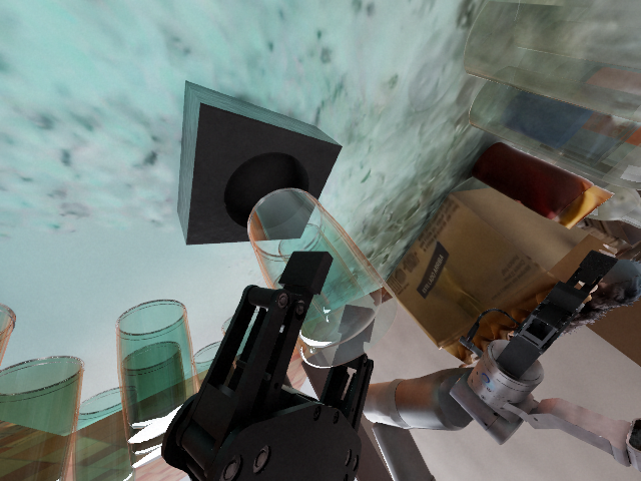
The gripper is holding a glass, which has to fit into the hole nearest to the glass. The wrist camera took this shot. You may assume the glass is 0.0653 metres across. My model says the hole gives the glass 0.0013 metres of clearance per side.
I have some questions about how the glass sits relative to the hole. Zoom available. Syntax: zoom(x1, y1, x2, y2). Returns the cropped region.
zoom(180, 60, 480, 360)
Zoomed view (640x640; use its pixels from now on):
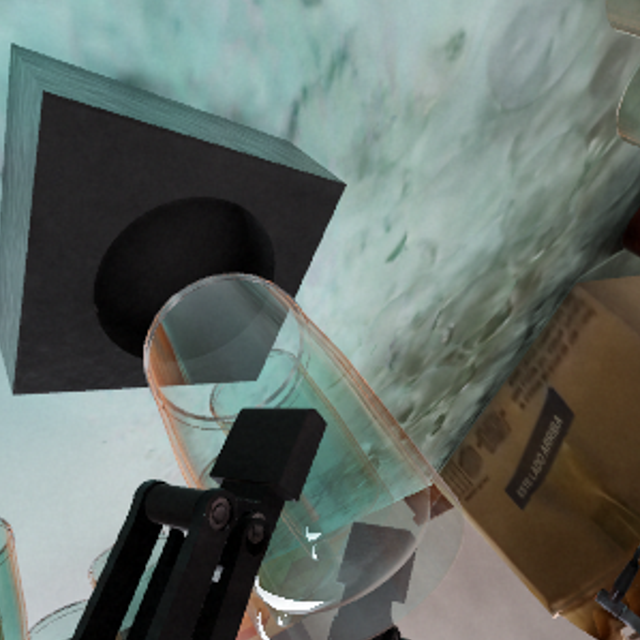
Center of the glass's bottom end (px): (228, 352)
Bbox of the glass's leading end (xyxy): [143, 272, 303, 419]
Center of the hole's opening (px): (192, 289)
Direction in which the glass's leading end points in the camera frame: [-0.39, -0.50, 0.77]
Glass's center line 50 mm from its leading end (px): (272, 424)
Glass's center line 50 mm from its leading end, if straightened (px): (292, 444)

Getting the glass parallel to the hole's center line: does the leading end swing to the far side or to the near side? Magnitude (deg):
Near side, 16.6°
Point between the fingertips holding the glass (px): (339, 494)

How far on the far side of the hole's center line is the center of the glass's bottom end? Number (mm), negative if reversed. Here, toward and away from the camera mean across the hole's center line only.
+26

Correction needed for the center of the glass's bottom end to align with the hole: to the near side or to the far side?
Near side
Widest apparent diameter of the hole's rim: 191 px
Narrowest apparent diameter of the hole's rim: 153 px
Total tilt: 16.7°
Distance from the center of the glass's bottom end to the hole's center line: 26 mm
